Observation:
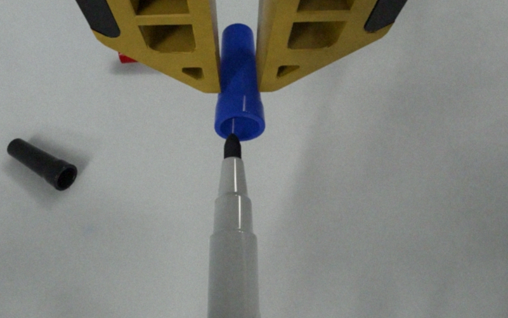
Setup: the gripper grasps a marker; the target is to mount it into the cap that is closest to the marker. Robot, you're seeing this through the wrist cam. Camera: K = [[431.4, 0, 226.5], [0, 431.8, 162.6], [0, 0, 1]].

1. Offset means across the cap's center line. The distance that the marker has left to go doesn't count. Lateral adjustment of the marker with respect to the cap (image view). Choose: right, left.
Right
